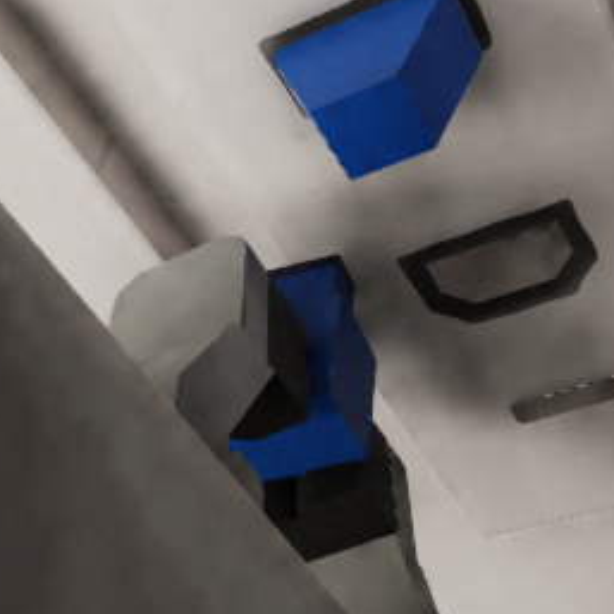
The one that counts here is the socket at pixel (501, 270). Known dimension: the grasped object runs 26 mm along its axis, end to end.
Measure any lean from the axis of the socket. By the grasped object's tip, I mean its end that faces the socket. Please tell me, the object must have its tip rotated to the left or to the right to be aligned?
To the left.
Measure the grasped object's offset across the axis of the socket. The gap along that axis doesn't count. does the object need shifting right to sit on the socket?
yes
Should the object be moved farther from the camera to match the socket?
No
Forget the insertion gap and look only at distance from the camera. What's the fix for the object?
Move it toward the camera.
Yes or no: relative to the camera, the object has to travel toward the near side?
Yes
